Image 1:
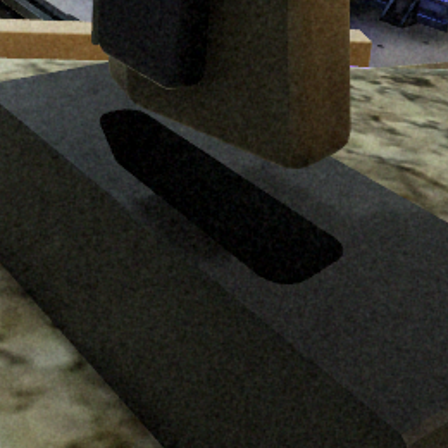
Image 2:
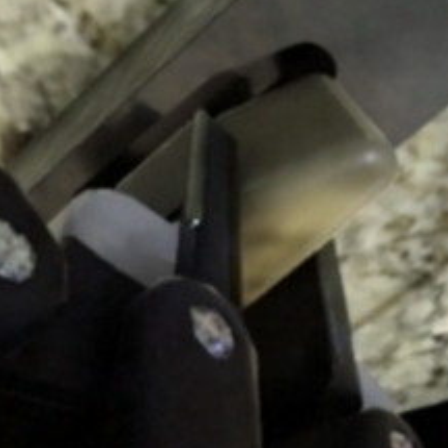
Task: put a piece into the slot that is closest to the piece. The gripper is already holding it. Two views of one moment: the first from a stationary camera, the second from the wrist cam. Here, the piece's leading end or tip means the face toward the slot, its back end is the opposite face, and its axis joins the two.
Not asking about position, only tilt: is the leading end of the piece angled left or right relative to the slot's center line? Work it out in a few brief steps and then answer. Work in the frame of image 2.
Leading end at (197, 181)
10 mm back along its center line: (202, 212)
If it were straight, that would be at (196, 219)
The difference has a component of 5.6 px right
At about 6.65 px/mm, that's 5.6 / 6.65 = 0.8 mm
Its back end leans asin(0.8 / 10) = 5° that way, so its leading end points left
Answer: left

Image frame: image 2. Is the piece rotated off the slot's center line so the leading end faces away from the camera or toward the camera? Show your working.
Leading end at (197, 181)
10 mm back along its center line: (202, 212)
If it were straight, that would be at (196, 219)
The difference has a component of 6.5 px toward the camera
At about 5.2 px/mm, that's 6.5 / 5.2 = 1.2 mm
Its back end leans asin(1.2 / 10) = 7° that way, so its leading end points away from the camera
Answer: away

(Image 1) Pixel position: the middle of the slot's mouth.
(193, 181)

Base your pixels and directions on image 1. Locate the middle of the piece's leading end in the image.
(203, 117)

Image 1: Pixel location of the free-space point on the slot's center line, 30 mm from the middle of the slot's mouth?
(210, 2)

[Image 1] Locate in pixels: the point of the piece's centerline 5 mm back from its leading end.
(202, 86)

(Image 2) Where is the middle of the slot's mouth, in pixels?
(195, 143)

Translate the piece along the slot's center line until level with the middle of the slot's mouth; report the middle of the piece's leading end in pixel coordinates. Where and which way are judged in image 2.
(198, 145)

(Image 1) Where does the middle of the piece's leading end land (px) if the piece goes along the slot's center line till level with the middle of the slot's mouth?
(197, 180)
